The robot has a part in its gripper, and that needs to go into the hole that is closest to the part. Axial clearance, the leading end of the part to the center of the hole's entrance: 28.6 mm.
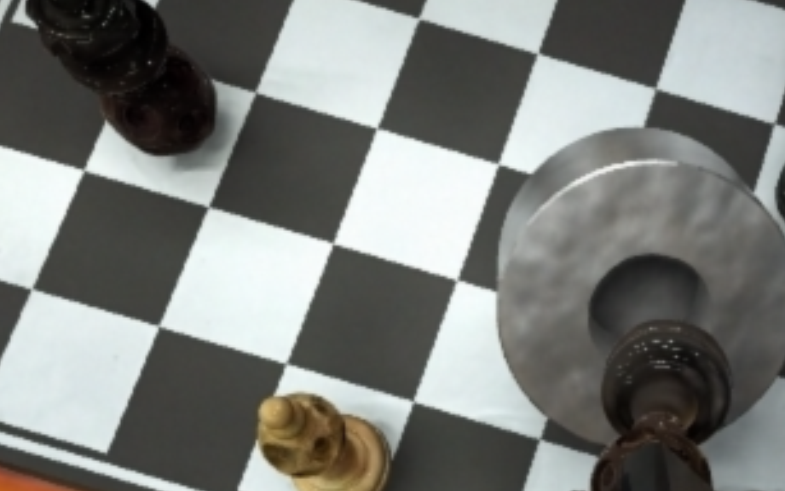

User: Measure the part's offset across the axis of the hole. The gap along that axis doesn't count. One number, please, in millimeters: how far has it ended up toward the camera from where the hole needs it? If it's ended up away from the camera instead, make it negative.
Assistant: -3.5 mm
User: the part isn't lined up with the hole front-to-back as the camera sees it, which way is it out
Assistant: back, away from the camera
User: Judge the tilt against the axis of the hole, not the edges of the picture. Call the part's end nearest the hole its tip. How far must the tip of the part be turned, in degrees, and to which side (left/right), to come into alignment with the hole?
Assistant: 10.6 degrees, left
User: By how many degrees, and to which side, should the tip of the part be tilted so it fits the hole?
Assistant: 10.6° to the left
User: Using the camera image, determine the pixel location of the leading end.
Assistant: (668, 378)
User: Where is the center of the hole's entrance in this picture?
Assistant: (651, 316)
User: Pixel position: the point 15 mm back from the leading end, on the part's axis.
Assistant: (664, 410)
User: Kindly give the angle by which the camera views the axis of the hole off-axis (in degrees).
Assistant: 21.9°
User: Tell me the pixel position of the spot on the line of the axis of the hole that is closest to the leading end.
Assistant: (667, 363)
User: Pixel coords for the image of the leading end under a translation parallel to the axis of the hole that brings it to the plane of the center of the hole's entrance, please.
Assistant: (652, 330)
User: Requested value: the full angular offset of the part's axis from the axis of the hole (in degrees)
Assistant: 10.7°
